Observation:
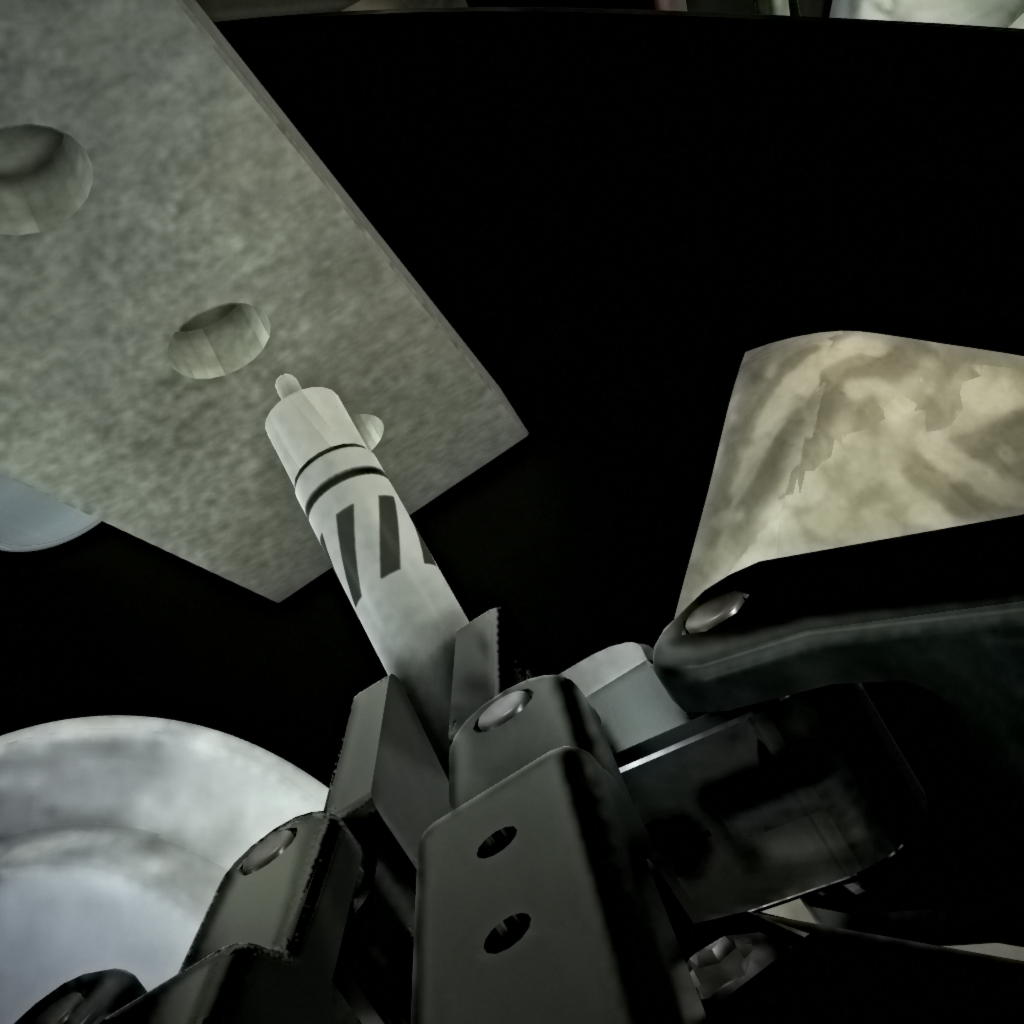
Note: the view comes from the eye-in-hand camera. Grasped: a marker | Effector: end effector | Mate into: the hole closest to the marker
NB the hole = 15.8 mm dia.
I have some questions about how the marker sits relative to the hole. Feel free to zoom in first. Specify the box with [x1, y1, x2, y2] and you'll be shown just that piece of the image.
[30, 160, 510, 640]
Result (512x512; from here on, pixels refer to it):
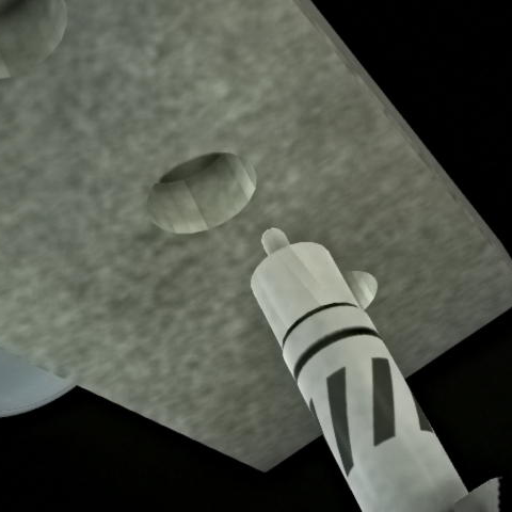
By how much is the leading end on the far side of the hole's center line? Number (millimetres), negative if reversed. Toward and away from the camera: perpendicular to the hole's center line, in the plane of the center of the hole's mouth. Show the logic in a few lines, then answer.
Leading end at [269, 231], hole at [202, 194]
Gap along the axis ≈ 14.2 mm
Pushed straight in, it lands at [229, 155]
Its miss has a component of 23.0 px towards the camera
Scale that way ≈ 4.71 px/mm
Offset = 23.0 / 4.71 = 4.9 mm
Answer: -4.9
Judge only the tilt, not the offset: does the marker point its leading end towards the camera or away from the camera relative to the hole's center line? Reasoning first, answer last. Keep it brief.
If it were straight, the marker would be seen about 54° from end-on
It's seen about 52° from end-on
Its tail end leans 54 - 52 = 2° towards the camera, so its leading end points away from the camera
Answer: Away
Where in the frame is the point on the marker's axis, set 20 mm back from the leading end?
[331, 345]
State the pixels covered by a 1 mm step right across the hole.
7.3
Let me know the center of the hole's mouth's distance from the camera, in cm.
17.8 cm
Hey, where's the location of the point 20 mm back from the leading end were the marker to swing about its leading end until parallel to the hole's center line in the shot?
[331, 348]
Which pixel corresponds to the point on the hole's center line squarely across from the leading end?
[241, 269]
